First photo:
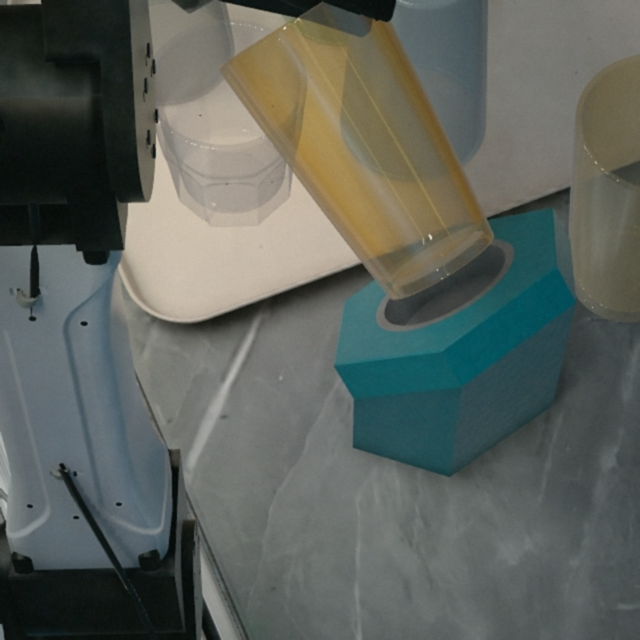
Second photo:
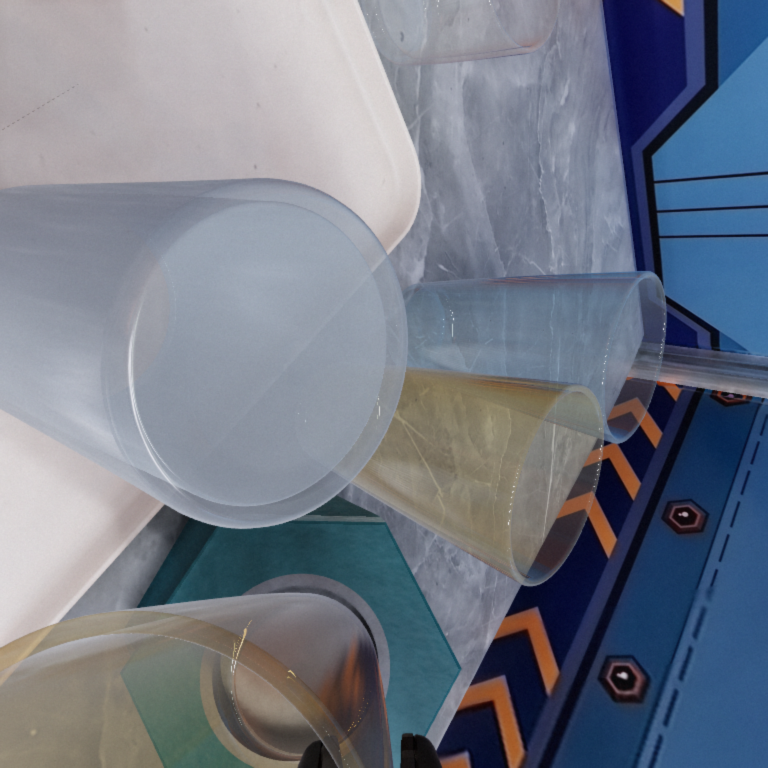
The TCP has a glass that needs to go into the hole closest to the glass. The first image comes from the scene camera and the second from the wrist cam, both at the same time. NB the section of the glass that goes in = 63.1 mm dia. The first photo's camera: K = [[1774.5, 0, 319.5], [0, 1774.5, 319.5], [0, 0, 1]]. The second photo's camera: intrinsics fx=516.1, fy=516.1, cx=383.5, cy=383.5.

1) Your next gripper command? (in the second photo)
Swing the glass's tail end 11 deg to the right and 7 deg away from the viewer, pivoting on its leading end. Shift the glass 2.5 mm to the left and 2.2 mm away from the viewer. Then guide it straight in.
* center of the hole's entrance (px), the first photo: (444, 284)
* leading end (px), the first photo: (442, 267)
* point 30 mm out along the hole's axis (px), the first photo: (416, 234)
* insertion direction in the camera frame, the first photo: [0.48, 0.80, 0.37]
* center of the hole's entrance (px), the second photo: (297, 671)
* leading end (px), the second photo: (303, 674)
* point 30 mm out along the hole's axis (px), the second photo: (293, 706)
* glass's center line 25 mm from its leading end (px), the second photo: (288, 693)
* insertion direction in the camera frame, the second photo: [-0.12, 0.14, 0.98]
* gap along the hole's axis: 8.2 mm
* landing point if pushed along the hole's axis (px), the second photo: (303, 665)
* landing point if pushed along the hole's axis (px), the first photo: (450, 281)
